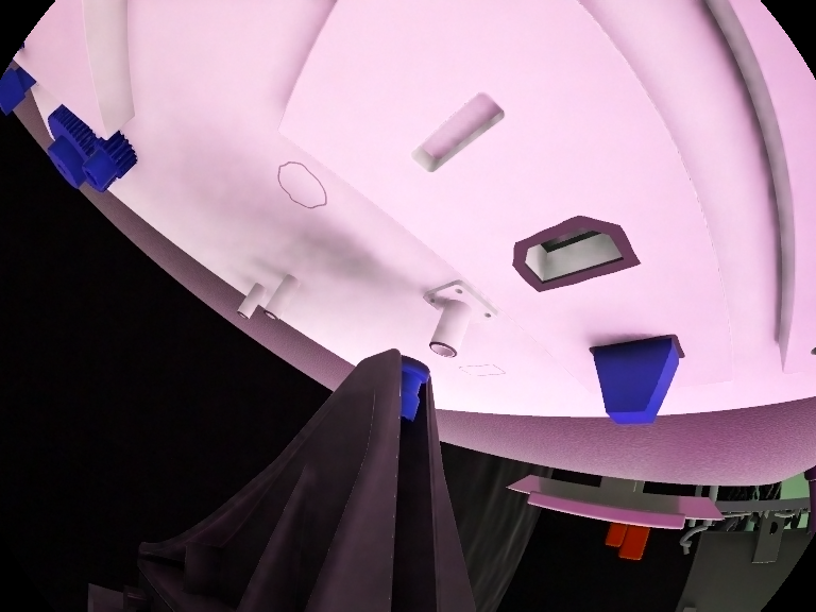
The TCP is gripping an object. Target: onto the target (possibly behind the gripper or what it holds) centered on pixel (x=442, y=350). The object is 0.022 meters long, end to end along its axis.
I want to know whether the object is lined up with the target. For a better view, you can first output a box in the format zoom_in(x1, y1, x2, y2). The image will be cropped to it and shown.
zoom_in(340, 300, 460, 420)
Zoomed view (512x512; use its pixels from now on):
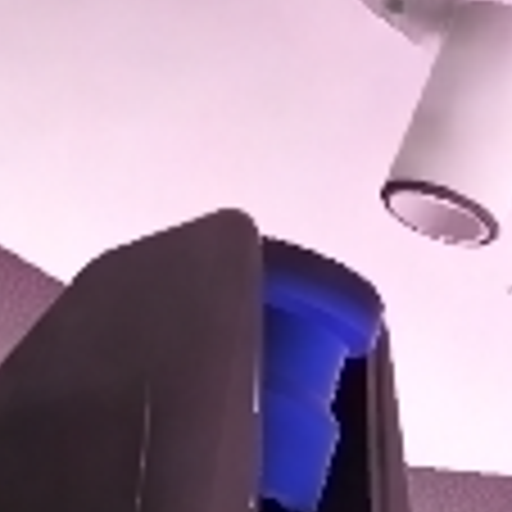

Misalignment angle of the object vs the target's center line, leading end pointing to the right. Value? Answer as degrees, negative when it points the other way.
-5

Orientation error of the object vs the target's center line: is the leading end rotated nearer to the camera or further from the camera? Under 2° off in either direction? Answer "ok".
ok

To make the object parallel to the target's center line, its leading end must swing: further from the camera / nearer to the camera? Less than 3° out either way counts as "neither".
neither

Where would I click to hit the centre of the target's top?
[437, 218]

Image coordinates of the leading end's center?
[283, 273]

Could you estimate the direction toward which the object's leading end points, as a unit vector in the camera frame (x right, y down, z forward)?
[0.29, -0.84, 0.46]

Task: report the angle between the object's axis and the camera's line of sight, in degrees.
73

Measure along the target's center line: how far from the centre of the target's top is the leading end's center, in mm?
7.5 mm

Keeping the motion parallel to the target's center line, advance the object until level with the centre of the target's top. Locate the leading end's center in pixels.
[327, 172]
